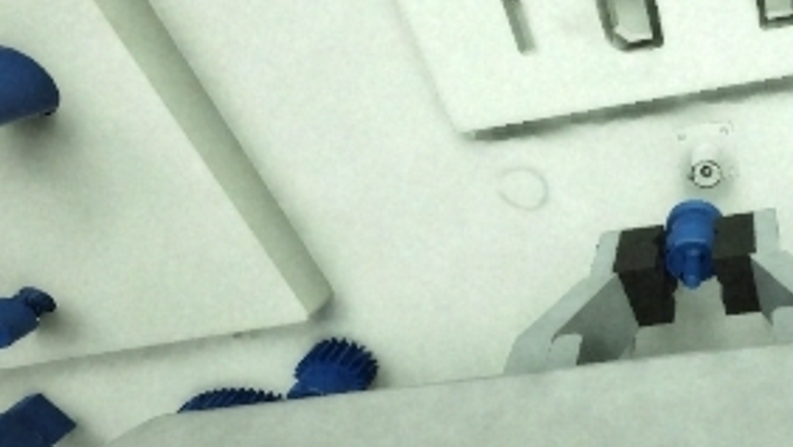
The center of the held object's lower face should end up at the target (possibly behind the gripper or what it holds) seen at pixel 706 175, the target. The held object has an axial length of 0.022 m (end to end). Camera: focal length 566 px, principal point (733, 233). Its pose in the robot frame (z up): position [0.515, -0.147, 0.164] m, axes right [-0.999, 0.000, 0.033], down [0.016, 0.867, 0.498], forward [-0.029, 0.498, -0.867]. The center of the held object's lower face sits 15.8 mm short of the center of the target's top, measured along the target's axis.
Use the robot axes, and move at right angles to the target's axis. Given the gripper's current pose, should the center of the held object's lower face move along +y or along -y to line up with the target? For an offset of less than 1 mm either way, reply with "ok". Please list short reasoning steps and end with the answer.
Move right ≈ 2.3 mm, along [-1.00, 0.06, 0.00]
Move farther from the camera ≈ -6.1 mm, along [0.06, 1.00, 0.00]
y: 2.3 × 0.06 + -6.1 × 1.0 = -6.0 mm
So: -y
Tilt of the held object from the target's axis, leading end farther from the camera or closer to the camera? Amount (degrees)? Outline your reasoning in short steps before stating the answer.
Leading end at (695, 222)
20 mm back along its center line: (692, 276)
If it were straight, that would be at (693, 266)
The difference has a component of 11.0 px farther from the camera
At about 3.74 px/mm, that's 11.0 / 3.74 = 2.9 mm
Its tail end leans asin(2.9 / 20) = 8° that way, so its leading end points closer to the camera
So: 8° closer
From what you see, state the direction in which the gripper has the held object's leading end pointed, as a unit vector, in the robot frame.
[-0.02, -0.15, -0.99]
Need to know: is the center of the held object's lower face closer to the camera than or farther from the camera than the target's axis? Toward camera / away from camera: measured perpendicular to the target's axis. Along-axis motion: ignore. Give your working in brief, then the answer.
Leading end at (695, 222), target at (706, 175)
Gap along the axis ≈ 15.8 mm
Pushed straight on, it lands at (697, 195)
Its miss has a component of 20.4 px farther from the camera
Scale that way ≈ 3.32 px/mm
Offset = 20.4 / 3.32 = 6.1 mm
So: Farther
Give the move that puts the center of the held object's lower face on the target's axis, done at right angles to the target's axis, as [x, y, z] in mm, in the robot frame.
[-2.7, -6.0, 0.0]
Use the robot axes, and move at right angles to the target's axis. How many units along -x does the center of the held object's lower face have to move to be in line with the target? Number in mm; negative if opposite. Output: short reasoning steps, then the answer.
Move right ≈ 2.3 mm, along [-1.00, 0.06, 0.00]
Move farther from the camera ≈ -6.1 mm, along [0.06, 1.00, 0.00]
x: 2.3 × -1.0 + -6.1 × 0.06 = -2.7 mm
So: +2.7
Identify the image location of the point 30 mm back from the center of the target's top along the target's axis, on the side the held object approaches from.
(705, 229)
